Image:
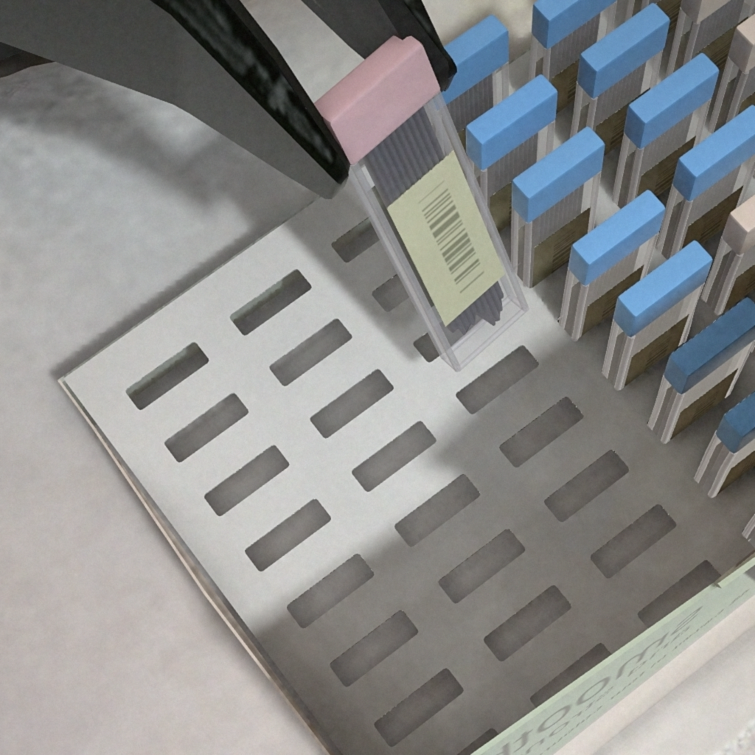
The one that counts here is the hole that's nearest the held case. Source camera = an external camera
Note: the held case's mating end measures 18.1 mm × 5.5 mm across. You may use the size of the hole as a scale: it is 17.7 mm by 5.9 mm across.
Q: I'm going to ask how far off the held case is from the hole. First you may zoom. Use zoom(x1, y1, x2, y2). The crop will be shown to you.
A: zoom(240, 130, 650, 540)
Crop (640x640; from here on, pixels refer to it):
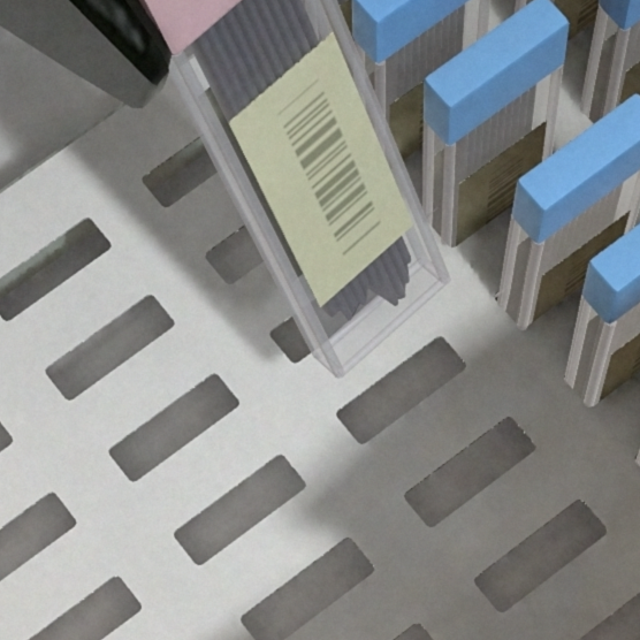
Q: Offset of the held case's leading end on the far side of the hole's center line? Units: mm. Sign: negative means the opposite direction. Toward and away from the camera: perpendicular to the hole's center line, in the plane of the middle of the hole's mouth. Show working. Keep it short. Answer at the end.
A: Lower end at [383, 319], hole at [401, 389]
Gap along the axis ≈ 31.3 mm
Pushed straight in, it lands at [382, 407]
Its miss has a component of 17.8 px to the near side
Scale that way ≈ 7.34 px/mm
Offset = 17.8 / 7.34 = 2.4 mm
Final answer: -2.4
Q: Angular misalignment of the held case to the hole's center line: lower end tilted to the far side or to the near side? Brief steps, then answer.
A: Lower end at [383, 319]
50 mm back along its center line: [265, 64]
If it were straight, that would be at [384, 135]
The difference has a component of 80.5 px to the far side
At about 9.11 px/mm, that's 80.5 / 9.11 = 8.8 mm
Its top leans asin(8.8 / 50) = 10° that way, so its lower end points to the near side
Final answer: Near side
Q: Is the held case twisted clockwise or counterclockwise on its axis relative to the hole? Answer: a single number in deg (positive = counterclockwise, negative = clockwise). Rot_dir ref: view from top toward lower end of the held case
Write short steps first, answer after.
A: Across its lower end, its midline runs from [326, 370] to [439, 269]
Matched to the hole, that would run from [322, 367] to [443, 272]
So it's rolled about 4° counterclockwise
Final answer: +4
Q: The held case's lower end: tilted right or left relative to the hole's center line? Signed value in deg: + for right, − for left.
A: +14
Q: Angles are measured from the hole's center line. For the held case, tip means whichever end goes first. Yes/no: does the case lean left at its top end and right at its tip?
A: yes
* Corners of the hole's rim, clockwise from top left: [332, 413], [440, 333], [469, 366], [361, 447]
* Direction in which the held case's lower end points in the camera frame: [0.29, 0.49, 0.82]
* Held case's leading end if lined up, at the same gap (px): [403, 300]
